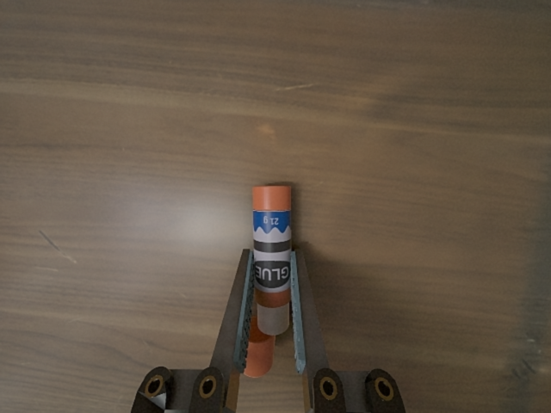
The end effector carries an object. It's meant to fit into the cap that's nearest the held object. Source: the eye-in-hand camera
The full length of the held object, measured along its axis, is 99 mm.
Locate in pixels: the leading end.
(273, 322)
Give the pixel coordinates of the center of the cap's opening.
(257, 328)
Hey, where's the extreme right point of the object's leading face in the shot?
(289, 322)
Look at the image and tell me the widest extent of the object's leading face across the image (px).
31 px
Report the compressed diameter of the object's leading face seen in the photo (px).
23 px
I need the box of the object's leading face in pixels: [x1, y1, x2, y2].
[257, 312, 289, 335]
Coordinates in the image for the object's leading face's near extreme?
(273, 335)
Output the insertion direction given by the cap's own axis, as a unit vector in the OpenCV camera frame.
[-0.07, 0.99, 0.07]
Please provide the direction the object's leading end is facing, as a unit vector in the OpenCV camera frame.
[0.01, 1.00, 0.08]
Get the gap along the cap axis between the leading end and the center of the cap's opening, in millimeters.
3.3 mm
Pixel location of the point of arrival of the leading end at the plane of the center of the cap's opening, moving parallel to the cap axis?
(273, 327)
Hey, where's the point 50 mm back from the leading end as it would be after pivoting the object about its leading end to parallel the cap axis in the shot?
(278, 255)
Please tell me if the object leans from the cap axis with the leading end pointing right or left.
right
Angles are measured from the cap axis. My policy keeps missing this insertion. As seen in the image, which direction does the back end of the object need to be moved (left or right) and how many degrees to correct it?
Right, 4.8 degrees
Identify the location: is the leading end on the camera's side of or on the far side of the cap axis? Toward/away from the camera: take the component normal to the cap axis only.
far side
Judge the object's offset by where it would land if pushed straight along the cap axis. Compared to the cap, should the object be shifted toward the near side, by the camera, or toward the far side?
Toward the near side, 1.9 mm.
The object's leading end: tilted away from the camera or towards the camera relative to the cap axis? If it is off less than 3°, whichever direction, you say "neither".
neither
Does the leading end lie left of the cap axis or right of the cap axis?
right
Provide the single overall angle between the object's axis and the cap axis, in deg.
4.8°
